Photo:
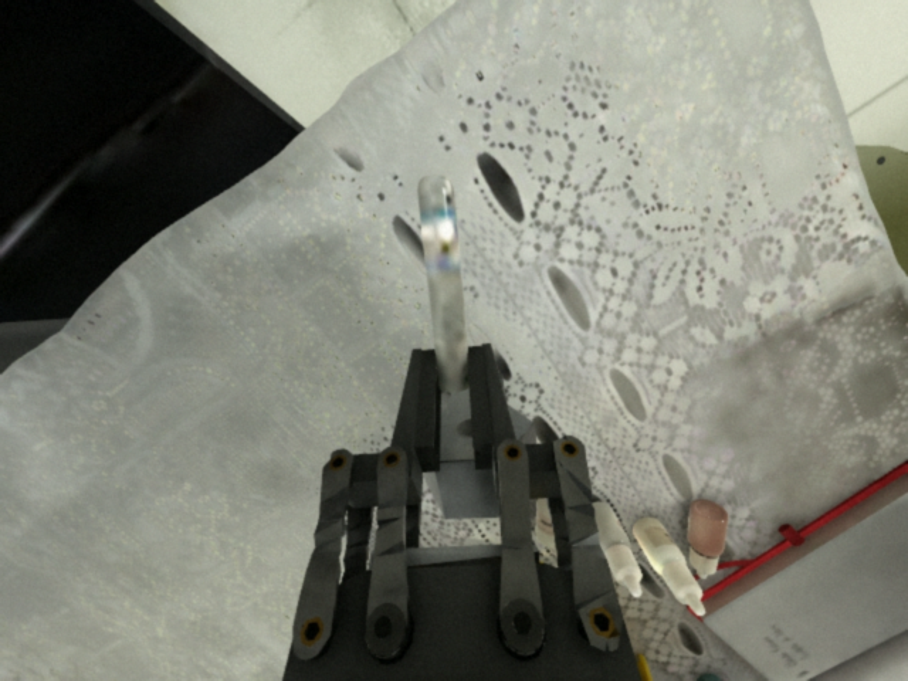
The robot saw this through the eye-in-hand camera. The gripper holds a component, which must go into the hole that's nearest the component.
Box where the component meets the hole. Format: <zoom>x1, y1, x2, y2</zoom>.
<zoom>380, 240, 610, 470</zoom>
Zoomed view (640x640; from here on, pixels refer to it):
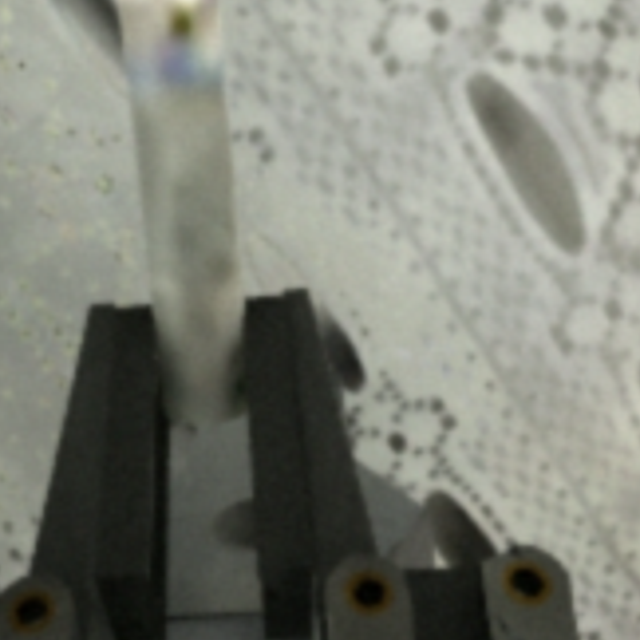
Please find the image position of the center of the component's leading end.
[208, 403]
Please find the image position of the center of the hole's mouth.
[256, 521]
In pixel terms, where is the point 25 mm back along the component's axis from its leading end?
[196, 277]
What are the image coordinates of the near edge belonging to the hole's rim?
[261, 546]
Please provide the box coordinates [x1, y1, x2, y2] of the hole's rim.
[210, 497, 303, 547]
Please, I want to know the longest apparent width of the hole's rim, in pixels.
93
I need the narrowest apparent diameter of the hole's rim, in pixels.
49
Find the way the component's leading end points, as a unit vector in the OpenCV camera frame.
[0.09, 0.94, 0.33]
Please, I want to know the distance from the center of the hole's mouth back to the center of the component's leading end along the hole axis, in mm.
24.6
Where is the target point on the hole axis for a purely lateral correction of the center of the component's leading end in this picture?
[236, 403]
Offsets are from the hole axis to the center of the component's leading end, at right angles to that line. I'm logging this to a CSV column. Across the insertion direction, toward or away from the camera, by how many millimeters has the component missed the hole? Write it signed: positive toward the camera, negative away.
-2.4
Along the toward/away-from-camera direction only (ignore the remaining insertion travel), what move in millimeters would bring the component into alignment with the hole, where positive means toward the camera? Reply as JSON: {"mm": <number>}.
{"mm": 2.4}
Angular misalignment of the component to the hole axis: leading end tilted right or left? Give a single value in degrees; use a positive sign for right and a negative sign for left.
-4
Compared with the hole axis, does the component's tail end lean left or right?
right
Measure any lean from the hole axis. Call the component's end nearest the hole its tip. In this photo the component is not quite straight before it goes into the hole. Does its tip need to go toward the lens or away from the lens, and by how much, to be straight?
Toward the lens, 4°
